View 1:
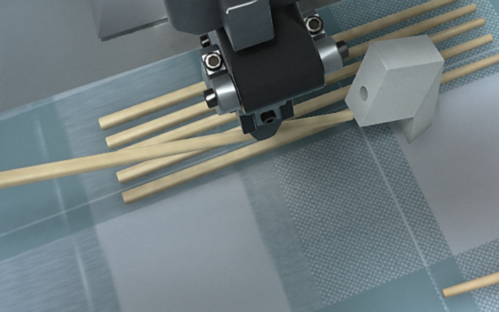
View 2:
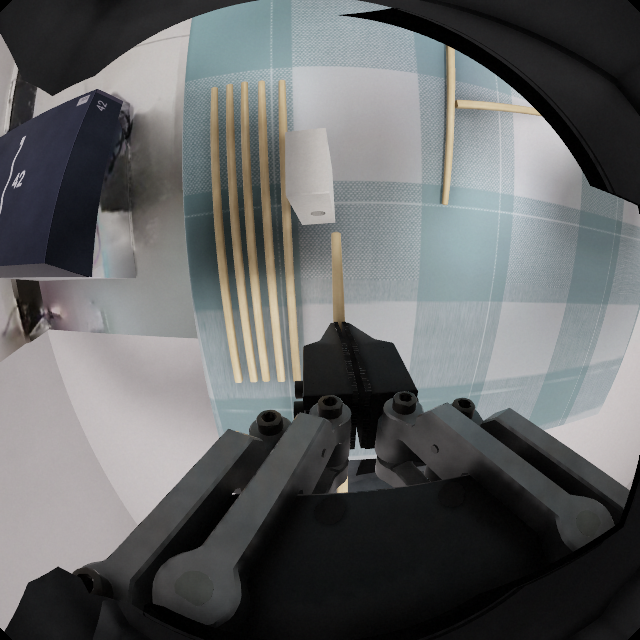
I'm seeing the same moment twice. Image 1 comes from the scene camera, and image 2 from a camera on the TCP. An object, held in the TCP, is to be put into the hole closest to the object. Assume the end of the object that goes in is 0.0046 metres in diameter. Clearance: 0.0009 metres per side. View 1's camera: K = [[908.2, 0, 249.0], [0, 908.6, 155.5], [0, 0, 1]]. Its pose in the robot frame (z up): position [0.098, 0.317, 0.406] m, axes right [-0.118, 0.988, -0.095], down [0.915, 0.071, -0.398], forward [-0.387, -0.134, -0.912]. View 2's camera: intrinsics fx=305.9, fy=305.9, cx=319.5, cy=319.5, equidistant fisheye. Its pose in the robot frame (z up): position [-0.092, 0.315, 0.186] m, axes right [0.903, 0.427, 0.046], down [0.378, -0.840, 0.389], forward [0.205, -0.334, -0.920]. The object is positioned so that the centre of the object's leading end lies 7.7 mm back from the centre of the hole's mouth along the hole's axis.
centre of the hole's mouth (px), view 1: (363,93)
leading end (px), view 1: (352,115)
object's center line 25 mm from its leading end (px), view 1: (300,124)
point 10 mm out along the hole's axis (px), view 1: (343,96)
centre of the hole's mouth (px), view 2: (318,213)
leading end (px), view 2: (335,232)
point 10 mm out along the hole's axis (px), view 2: (319,235)
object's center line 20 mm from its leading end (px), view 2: (337,278)
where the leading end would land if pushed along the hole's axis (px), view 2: (334,215)
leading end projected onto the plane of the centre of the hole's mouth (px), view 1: (367,112)

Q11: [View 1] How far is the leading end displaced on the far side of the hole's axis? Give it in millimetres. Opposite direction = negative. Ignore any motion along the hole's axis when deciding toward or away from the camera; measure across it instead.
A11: 0

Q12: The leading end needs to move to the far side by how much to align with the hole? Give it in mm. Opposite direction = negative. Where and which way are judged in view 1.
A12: 0

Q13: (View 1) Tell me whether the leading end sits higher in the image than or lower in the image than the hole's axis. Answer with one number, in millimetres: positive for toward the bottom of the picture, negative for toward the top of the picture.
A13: 8

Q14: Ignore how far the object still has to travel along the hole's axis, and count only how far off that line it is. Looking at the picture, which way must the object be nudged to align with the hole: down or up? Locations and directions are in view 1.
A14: Up

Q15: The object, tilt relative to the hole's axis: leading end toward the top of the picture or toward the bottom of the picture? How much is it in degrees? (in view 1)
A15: 0.3° up

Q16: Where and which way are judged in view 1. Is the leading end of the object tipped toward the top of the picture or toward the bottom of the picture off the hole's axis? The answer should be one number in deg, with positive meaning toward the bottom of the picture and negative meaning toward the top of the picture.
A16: -0.3

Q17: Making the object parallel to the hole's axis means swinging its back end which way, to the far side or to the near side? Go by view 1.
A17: near side

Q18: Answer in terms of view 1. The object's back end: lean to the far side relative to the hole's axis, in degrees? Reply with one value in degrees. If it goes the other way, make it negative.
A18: 1.5

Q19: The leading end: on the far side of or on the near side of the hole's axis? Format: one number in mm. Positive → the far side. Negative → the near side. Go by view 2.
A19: 4
